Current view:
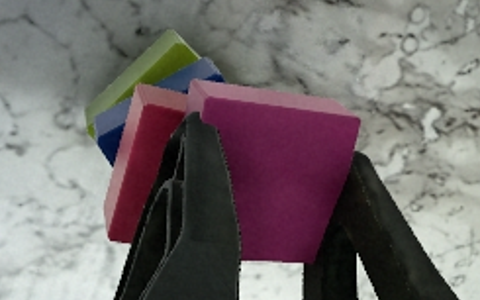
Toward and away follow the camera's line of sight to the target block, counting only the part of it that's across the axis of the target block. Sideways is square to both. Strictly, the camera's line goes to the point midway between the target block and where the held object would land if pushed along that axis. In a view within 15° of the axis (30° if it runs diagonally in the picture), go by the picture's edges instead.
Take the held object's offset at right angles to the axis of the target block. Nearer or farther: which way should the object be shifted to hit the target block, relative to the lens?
Farther
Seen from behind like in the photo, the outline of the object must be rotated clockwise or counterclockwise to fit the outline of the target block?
clockwise
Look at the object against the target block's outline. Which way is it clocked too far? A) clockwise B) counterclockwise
B
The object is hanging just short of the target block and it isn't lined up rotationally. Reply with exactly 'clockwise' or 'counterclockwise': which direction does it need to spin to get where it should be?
clockwise
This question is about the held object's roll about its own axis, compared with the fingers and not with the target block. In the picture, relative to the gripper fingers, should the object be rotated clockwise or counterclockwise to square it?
It should be rotated clockwise.
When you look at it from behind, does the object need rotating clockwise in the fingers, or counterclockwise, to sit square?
clockwise
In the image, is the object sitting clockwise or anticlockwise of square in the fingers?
anticlockwise
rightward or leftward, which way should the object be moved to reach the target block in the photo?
leftward
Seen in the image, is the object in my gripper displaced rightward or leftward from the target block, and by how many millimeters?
Rightward, 11 mm
